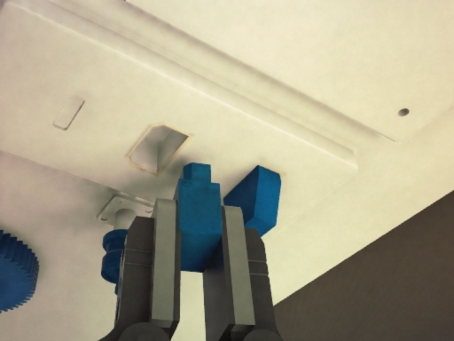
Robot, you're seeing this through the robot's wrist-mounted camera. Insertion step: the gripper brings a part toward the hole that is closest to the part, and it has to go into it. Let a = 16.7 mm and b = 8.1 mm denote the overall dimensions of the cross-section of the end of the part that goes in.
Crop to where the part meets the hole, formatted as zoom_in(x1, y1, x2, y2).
zoom_in(120, 100, 300, 280)
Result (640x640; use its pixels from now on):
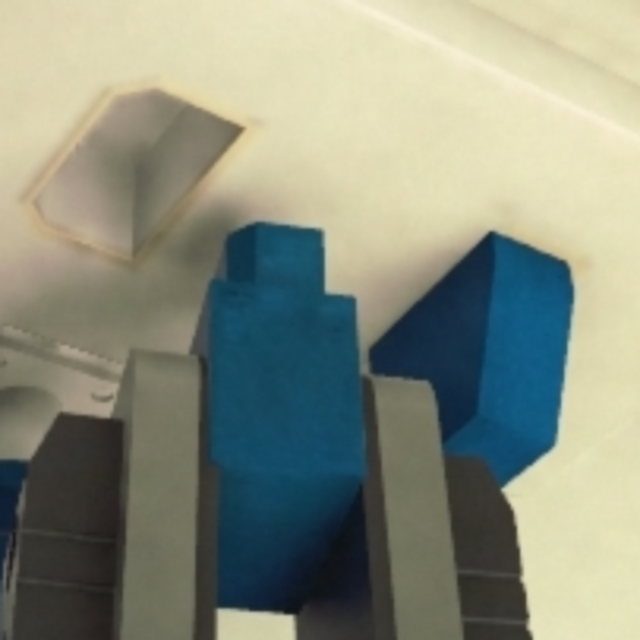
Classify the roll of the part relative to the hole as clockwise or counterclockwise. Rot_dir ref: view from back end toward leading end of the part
counterclockwise
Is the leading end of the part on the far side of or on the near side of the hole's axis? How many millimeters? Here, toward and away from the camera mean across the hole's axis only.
far side, 6.9 mm
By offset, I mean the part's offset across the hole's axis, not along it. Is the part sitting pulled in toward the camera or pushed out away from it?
Pushed out away from the camera, 6.9 mm.
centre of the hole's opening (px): (130, 175)
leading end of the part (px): (257, 285)
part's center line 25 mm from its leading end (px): (261, 532)
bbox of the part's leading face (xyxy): [201, 222, 320, 348]
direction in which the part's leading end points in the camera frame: [-0.05, -0.76, 0.65]
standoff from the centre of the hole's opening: 6.5 mm
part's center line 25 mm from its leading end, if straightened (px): (263, 533)
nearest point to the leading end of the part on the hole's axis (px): (128, 233)
